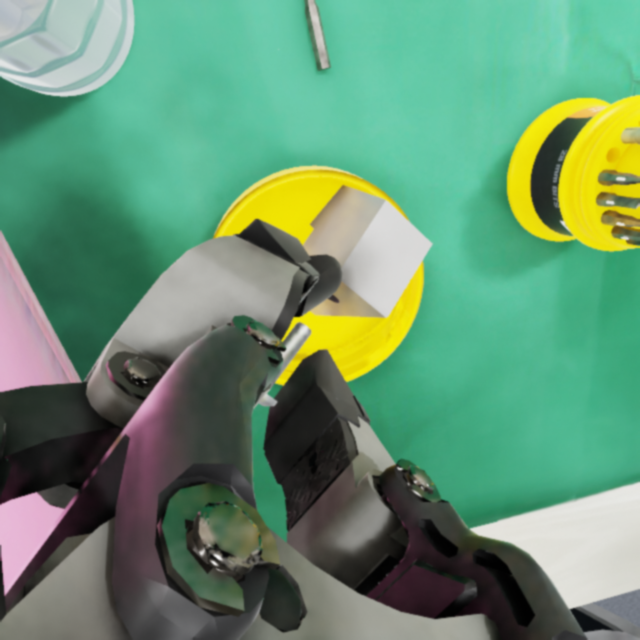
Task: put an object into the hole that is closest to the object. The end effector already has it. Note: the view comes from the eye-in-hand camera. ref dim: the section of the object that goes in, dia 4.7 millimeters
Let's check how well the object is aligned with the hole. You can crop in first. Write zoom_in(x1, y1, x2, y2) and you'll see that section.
zoom_in(260, 240, 390, 370)
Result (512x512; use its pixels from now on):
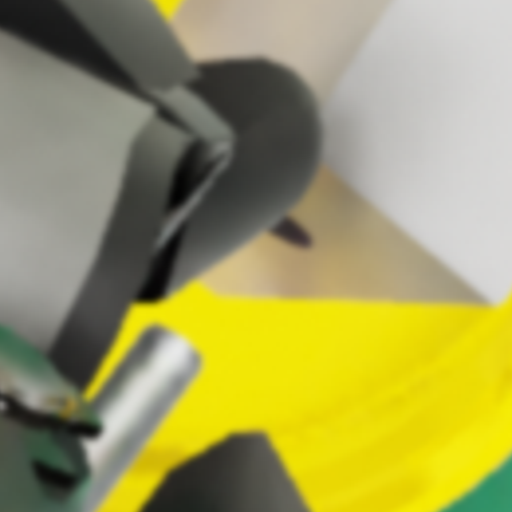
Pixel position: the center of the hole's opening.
[274, 221]
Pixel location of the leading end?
[179, 340]
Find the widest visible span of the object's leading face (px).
71 px
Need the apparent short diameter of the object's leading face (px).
12 px
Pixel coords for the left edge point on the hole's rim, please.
[236, 197]
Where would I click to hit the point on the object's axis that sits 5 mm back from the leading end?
[134, 400]
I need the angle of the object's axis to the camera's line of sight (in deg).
80.5°
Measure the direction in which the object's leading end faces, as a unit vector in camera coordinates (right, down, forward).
[0.58, -0.79, 0.19]
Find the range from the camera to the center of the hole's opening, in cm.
12.8 cm
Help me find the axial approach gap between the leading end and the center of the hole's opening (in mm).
11.7 mm
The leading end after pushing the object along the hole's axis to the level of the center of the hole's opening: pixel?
[271, 198]
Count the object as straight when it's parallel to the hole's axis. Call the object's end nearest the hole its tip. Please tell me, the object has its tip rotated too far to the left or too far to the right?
Too far to the right.
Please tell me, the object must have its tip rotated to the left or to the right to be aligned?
To the left.
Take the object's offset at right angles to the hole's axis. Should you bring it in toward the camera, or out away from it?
Out away from it
